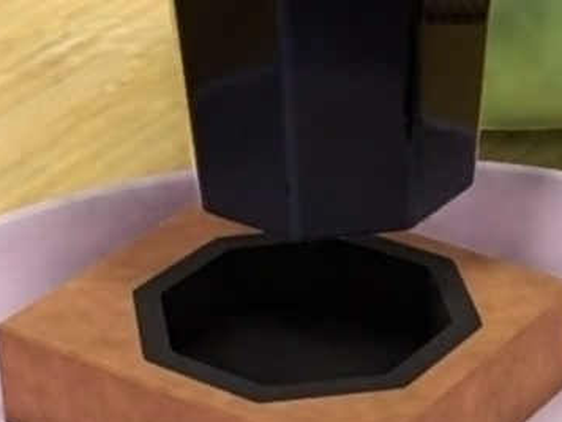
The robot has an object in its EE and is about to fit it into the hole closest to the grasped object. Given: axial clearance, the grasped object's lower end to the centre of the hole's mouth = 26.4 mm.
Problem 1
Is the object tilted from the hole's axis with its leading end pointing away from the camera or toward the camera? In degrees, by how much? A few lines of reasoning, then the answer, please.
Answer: Leading end at (330, 175)
30 mm back along its center line: (326, 25)
If it were straight, that would be at (327, 25)
The difference has a component of 0.5 px toward the camera
At about 2.11 px/mm, that's 0.5 / 2.11 = 0.2 mm
Its top leans asin(0.2 / 30) = 0° that way
Final answer: 0 degrees

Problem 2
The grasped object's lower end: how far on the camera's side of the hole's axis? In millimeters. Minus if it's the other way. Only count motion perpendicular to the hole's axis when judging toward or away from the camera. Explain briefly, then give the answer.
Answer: Leading end at (330, 175), hole at (304, 307)
Gap along the axis ≈ 26.4 mm
Pushed straight in, it lands at (332, 297)
Its miss has a component of 9.6 px away from the camera
Scale that way ≈ 2.56 px/mm
Offset = 9.6 / 2.56 = 3.8 mm
Final answer: -3.8

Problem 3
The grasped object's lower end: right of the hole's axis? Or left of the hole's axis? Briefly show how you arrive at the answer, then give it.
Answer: Leading end at (330, 175), hole at (304, 307)
Gap along the axis ≈ 26.4 mm
Pushed straight in, it lands at (332, 297)
Its miss has a component of 29.0 px right
Scale that way ≈ 5.14 px/mm
Offset = 29.0 / 5.14 = 5.6 mm
Final answer: right

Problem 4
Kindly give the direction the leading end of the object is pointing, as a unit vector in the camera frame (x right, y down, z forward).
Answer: [0.04, 0.84, 0.54]

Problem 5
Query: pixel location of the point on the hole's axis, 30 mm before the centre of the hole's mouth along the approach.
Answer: (300, 167)

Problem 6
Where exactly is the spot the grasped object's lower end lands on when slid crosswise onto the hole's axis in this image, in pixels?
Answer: (300, 185)
